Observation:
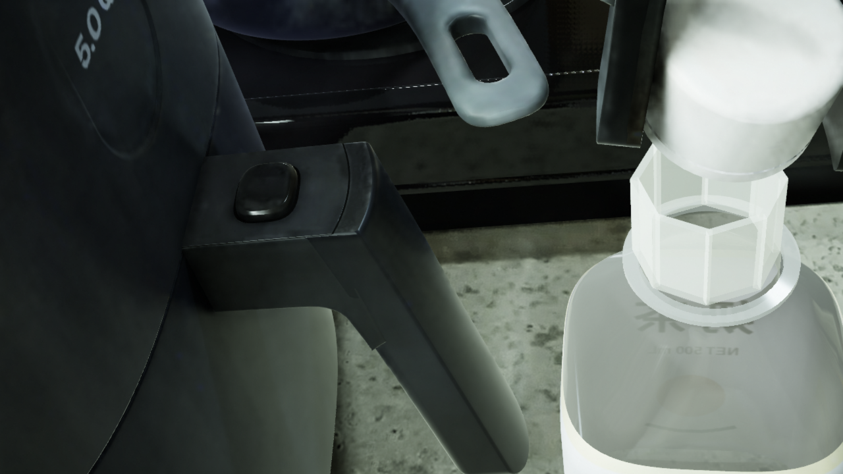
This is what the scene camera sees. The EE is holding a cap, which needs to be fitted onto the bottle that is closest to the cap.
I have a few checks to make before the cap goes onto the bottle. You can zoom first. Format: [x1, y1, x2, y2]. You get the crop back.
[483, 0, 843, 360]
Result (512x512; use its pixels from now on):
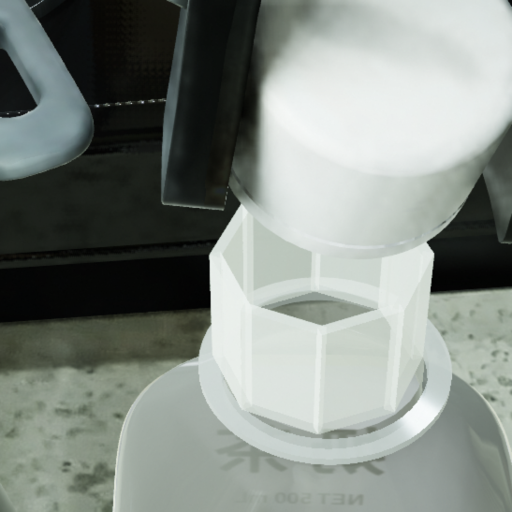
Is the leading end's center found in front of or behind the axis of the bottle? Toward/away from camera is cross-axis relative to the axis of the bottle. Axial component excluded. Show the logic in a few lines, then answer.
Leading end at (343, 142), bottle at (319, 252)
Gap along the axis ≈ 9.8 mm
Pushed straight on, it lands at (341, 201)
Its miss has a component of 51.3 px away from the viewer
Scale that way ≈ 5.66 px/mm
Offset = 51.3 / 5.66 = 9.1 mm
Answer: behind
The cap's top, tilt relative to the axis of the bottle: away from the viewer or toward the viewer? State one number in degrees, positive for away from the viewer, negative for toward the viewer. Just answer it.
-21
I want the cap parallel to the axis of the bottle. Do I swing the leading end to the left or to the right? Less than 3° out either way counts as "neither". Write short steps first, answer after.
Leading end at (343, 142)
20 mm back along its center line: (382, 57)
If it were straight, that would be at (348, 7)
The difference has a component of 35.6 px to the right
At about 9.36 px/mm, that's 35.6 / 9.36 = 3.8 mm
Its top leans asin(3.8 / 20) = 11° that way, so its leading end points to the left
Answer: right
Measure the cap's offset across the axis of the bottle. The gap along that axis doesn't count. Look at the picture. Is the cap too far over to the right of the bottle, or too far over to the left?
right
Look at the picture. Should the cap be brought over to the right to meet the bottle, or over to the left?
left
